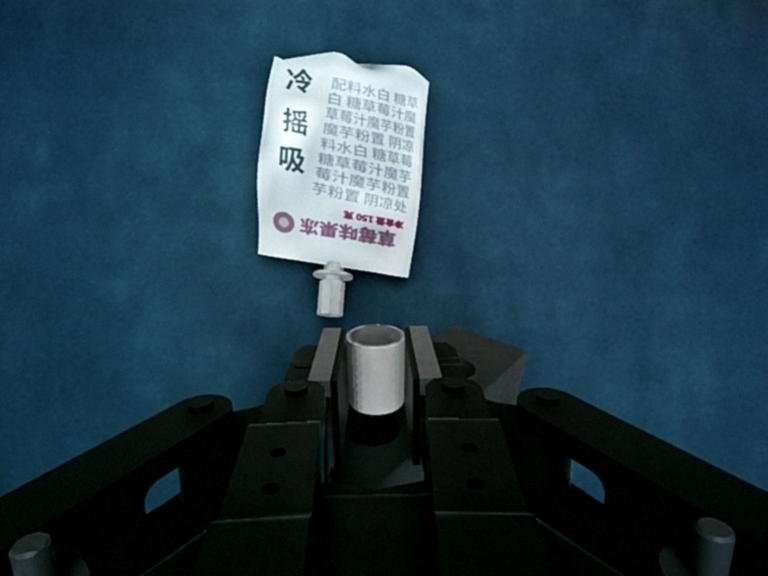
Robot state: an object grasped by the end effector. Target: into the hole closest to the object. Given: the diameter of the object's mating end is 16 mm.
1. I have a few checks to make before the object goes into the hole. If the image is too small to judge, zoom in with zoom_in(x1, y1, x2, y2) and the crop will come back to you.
zoom_in(290, 330, 480, 520)
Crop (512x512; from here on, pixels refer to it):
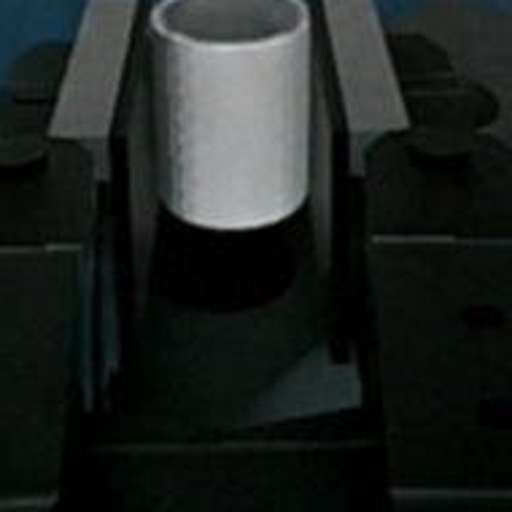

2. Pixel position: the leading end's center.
[233, 191]

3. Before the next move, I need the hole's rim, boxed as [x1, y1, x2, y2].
[119, 207, 297, 311]

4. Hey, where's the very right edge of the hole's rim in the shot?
[297, 268]

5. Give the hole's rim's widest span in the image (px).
179 px

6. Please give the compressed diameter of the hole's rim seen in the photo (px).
102 px

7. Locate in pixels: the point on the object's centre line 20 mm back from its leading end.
[231, 17]

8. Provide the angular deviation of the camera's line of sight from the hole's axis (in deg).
56 degrees

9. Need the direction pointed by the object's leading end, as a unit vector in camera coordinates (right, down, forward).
[0.01, 0.95, 0.32]

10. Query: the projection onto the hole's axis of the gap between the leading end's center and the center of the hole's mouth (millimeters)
10.4 mm

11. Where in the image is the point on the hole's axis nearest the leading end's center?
[219, 175]

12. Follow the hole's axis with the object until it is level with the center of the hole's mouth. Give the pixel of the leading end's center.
[222, 274]

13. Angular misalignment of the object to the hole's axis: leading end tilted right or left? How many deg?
right, 7 degrees

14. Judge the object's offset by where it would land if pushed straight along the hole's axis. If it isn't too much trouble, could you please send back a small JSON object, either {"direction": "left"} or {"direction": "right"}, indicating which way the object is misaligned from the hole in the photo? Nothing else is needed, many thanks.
{"direction": "right"}

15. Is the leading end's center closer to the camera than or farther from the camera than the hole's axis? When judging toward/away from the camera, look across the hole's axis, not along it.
closer
